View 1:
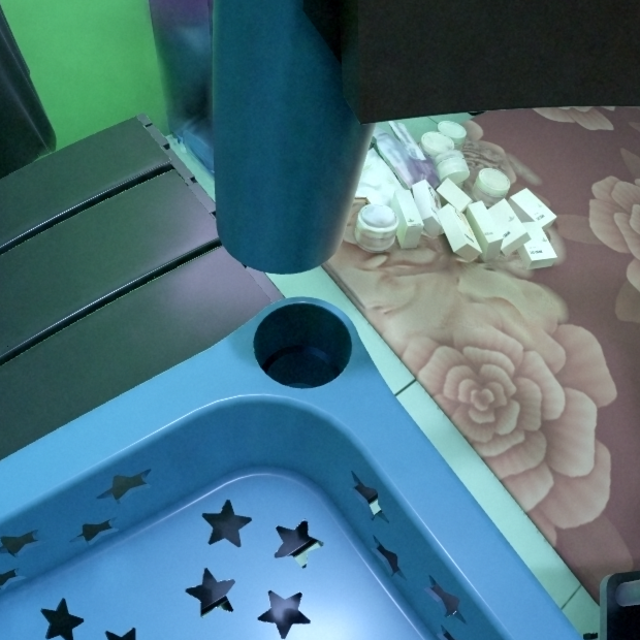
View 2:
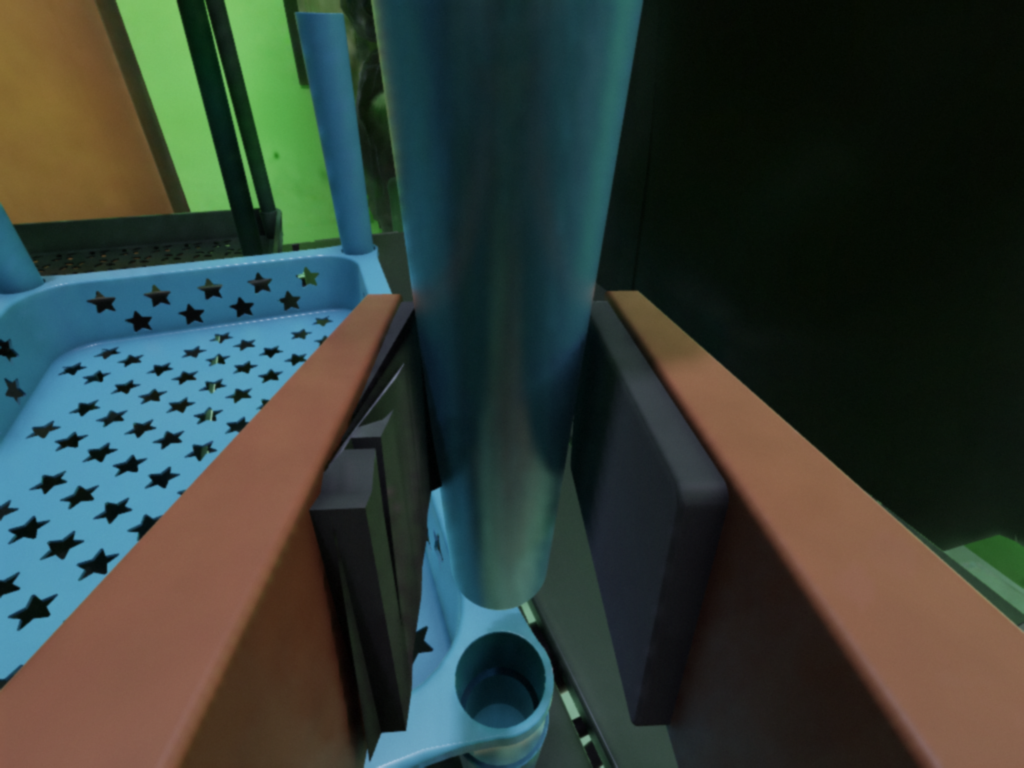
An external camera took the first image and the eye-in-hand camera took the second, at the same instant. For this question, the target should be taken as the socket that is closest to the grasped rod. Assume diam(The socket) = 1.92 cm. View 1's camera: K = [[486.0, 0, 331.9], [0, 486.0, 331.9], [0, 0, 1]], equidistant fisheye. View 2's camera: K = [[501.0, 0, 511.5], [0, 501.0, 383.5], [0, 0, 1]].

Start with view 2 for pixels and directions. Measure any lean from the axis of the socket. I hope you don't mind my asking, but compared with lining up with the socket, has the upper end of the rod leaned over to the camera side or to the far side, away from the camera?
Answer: Camera side

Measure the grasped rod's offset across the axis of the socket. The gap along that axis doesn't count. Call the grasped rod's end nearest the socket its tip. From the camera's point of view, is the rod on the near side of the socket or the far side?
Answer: The far side.

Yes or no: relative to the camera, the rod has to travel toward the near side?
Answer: Yes
